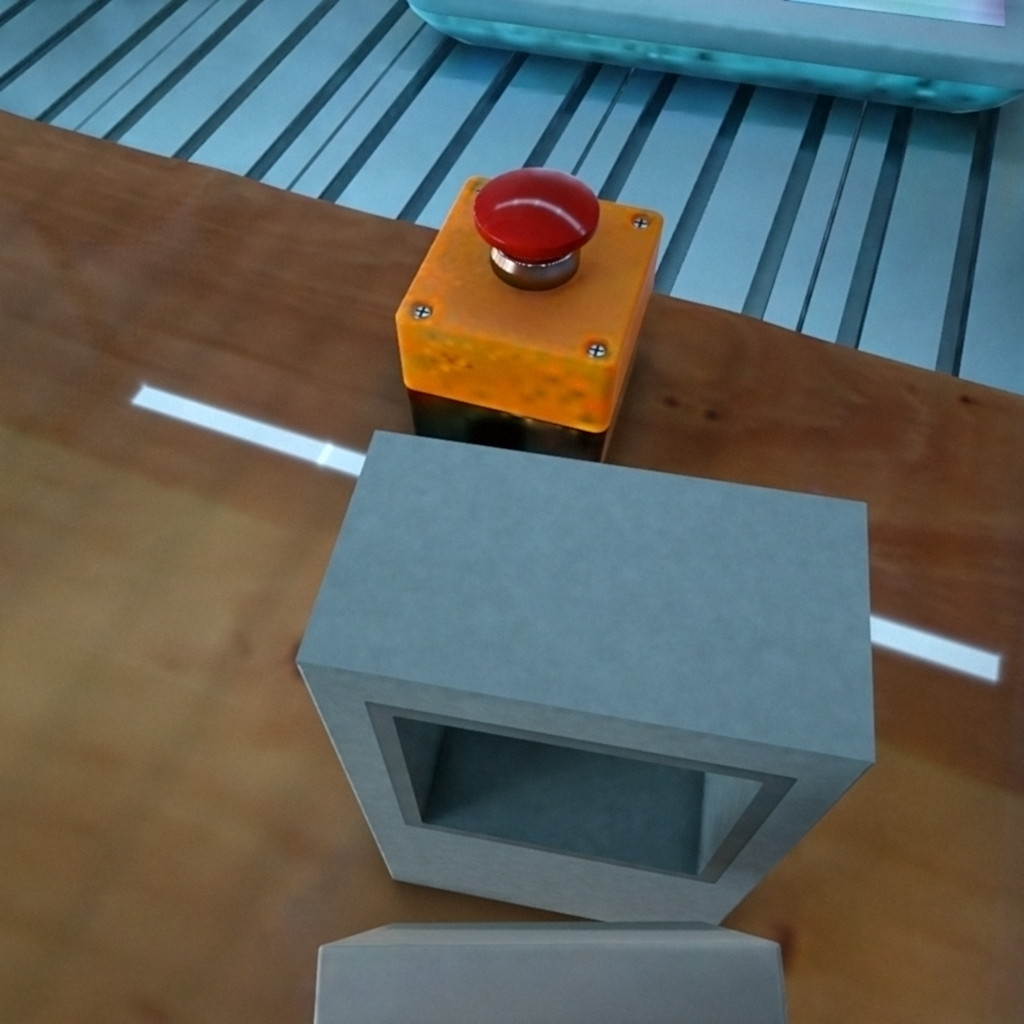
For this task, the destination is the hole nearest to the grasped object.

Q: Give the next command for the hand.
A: Swing the grasped object's tail end 11° to the left and 13° nearer to the camera, pivoting on its leading end. Shift the grasped object 19 mm further from the camera. Then guide it straight in.
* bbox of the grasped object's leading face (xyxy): [318, 920, 781, 945]
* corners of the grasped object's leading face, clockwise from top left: (318,945), (390,923), (704,920), (781,942)
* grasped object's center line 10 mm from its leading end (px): (548,1002)
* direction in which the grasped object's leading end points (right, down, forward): [-0.01, -0.93, 0.37]
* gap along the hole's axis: 26 mm
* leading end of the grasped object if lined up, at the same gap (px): (542,951)
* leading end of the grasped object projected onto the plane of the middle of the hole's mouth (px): (571,773)
